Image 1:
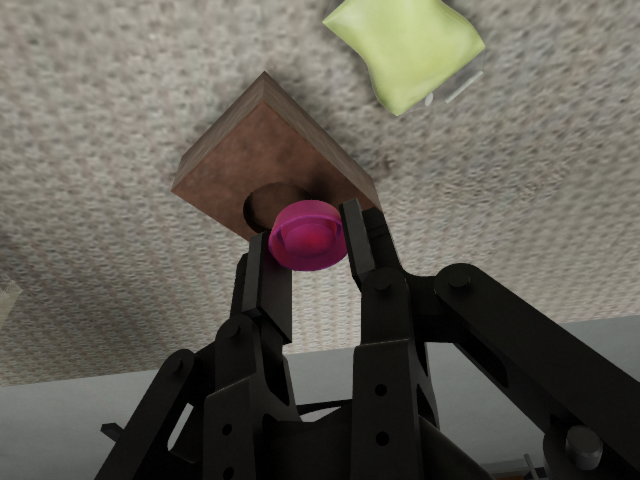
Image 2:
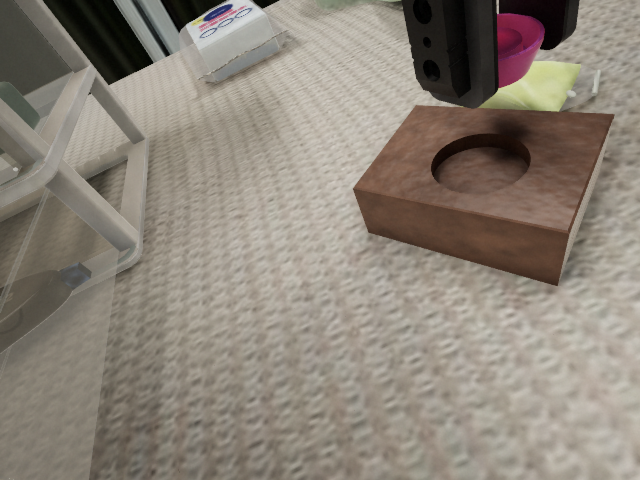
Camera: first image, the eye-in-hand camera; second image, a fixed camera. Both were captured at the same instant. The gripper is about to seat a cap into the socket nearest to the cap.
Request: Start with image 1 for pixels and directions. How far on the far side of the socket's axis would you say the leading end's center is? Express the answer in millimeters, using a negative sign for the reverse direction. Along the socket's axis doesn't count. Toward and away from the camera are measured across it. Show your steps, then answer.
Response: Image 1: leading end at [308, 224], socket at [280, 212]
Image 2: leading end at [487, 69], socket at [478, 161]
Let g be the gap along the axis, d the offset away from image 1's camera, and s the offset to the right in image 1
s ≈ 11.1 mm
In image 1 it looks 4.6 mm out along the axis: 0.64 g + 0.77 d - 0.04 s = 4.6
In image 2 it looks 30.0 mm out along the axis: 0.77 g - 0.57 d + 0.28 s = 30.0
Solving: g = 24.6 mm, d = -13.9 mm
So: -13.9
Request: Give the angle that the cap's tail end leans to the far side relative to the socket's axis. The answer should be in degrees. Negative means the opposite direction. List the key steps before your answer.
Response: If it were straight, the cap would be seen about 42° from end-on
It's seen about 45° from end-on
Its tail end leans 45 - 42 = 3° to the far side, so its leading end points to the near side
So: 3
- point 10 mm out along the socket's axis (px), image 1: [280, 227]
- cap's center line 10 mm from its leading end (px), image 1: [310, 244]
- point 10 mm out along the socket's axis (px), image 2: [477, 138]
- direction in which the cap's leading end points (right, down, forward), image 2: [0.29, 0.60, 0.75]
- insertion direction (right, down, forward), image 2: [0.32, 0.63, 0.70]
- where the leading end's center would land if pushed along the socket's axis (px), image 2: [488, 131]
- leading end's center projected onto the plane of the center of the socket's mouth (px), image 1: [304, 186]
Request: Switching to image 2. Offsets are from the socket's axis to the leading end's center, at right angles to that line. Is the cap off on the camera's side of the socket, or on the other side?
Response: the other side
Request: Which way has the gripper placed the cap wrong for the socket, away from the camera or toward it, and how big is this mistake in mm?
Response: Away from the camera, 17.4 mm.
